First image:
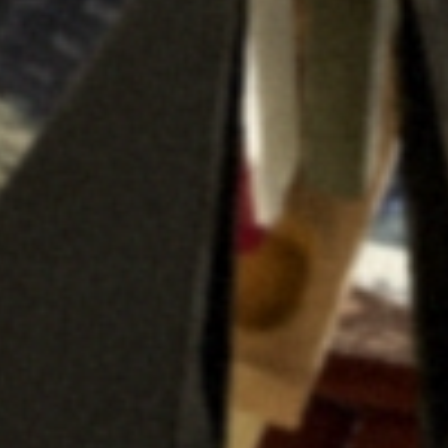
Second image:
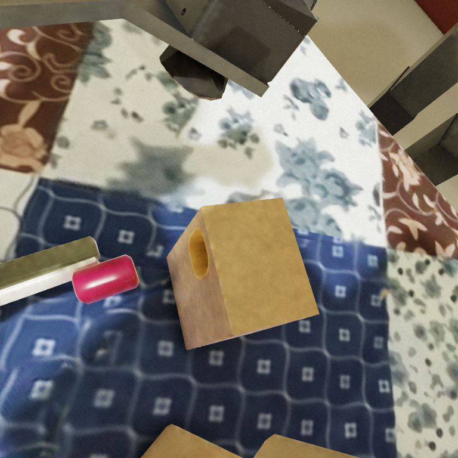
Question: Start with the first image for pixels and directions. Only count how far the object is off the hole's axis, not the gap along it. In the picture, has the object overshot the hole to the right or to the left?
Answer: It has overshot to the left.
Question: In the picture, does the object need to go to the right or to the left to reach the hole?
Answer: It needs to go to the right.
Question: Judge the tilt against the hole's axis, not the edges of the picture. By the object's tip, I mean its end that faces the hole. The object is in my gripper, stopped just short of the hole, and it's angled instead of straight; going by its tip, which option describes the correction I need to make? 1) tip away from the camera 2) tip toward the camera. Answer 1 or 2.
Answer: 1
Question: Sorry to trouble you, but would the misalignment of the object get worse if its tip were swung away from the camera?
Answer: No
